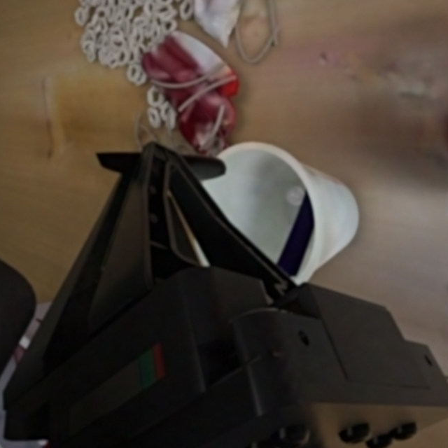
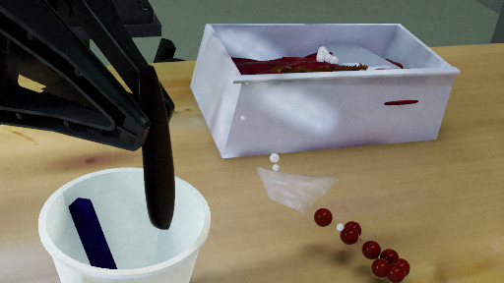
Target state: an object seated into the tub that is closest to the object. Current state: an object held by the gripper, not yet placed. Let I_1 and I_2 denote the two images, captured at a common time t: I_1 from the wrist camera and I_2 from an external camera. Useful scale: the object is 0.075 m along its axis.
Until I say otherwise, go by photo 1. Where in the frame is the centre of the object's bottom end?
(222, 170)

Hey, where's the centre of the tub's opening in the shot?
(249, 221)

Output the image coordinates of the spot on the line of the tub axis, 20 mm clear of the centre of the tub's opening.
(222, 223)

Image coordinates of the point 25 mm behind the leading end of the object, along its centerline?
(189, 167)

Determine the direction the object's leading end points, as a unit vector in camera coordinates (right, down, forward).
[0.58, 0.09, 0.81]

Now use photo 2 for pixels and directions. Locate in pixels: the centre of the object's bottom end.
(163, 226)

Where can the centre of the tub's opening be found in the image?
(126, 215)

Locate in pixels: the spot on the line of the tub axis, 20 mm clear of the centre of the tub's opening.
(126, 178)

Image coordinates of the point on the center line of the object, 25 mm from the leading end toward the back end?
(159, 178)

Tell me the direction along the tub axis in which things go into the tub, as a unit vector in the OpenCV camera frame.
[-0.10, 0.85, 0.52]

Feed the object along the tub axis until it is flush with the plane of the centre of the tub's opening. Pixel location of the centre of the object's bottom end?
(162, 245)

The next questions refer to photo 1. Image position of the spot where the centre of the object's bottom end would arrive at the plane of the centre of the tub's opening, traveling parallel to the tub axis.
(234, 170)

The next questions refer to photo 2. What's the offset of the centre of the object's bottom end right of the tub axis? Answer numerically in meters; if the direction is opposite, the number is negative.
0.0153

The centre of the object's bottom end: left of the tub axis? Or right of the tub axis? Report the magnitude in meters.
0.0153 m right

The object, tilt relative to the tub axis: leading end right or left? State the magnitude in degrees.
5.1 degrees right

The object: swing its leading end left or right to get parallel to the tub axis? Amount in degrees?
5.1 degrees left

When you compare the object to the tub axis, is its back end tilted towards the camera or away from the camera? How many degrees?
2.3 degrees towards

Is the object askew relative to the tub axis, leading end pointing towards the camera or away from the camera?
away

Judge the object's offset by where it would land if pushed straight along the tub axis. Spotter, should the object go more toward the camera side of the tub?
No

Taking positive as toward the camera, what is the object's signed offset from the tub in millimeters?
+20.0 mm

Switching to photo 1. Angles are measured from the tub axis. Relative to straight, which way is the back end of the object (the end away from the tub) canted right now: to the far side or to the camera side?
Camera side
